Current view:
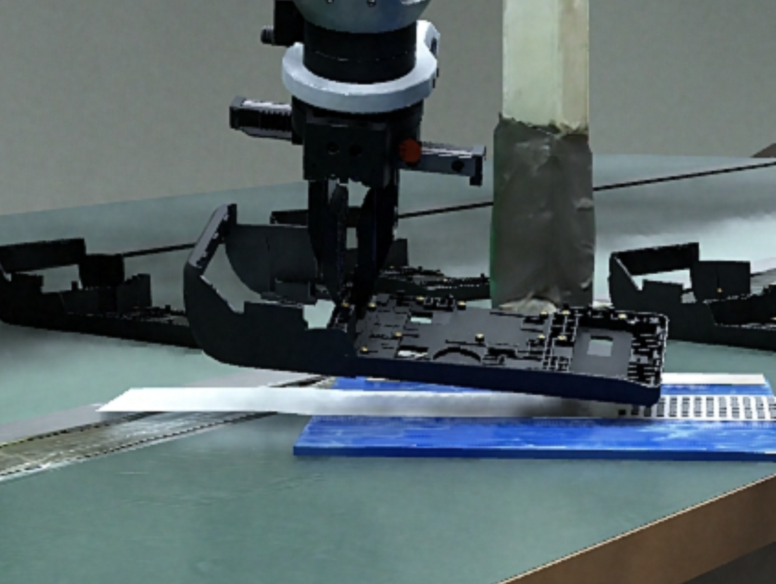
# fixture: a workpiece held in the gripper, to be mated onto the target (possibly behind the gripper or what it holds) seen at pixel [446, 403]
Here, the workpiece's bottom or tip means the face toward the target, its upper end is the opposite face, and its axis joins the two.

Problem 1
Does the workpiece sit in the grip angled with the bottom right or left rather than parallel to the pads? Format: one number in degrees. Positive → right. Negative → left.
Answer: 1
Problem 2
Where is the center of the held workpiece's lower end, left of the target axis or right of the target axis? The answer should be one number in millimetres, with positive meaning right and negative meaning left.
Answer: -0.2
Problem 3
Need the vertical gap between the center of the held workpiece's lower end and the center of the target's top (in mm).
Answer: 25.0
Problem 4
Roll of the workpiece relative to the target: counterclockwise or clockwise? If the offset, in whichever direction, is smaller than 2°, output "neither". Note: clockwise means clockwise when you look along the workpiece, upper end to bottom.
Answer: neither
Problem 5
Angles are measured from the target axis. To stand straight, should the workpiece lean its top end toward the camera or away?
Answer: away
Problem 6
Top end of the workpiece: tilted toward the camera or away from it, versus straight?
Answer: Toward
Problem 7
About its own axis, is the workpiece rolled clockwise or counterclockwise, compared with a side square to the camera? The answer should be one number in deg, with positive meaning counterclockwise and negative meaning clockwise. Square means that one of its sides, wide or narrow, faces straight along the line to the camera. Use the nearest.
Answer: -6
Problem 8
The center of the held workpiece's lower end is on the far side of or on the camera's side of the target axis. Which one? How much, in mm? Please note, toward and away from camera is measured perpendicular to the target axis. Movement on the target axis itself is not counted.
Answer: Unclear from this view: somewhere between 15.0 mm to the camera's side and 6.0 mm to the far side. A closer look or another angle would help.
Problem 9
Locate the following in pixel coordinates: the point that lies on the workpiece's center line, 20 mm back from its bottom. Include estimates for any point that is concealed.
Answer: (448, 309)
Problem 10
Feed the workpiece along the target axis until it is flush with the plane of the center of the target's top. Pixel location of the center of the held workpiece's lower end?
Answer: (446, 403)
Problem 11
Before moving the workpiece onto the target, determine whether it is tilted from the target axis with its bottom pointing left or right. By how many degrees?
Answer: 3° left
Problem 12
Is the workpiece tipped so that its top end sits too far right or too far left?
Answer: right
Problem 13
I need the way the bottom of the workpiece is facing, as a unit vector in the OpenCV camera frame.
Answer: [-0.02, 0.90, 0.44]
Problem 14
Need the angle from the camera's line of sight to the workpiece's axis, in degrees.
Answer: 63
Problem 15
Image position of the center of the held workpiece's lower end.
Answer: (446, 349)
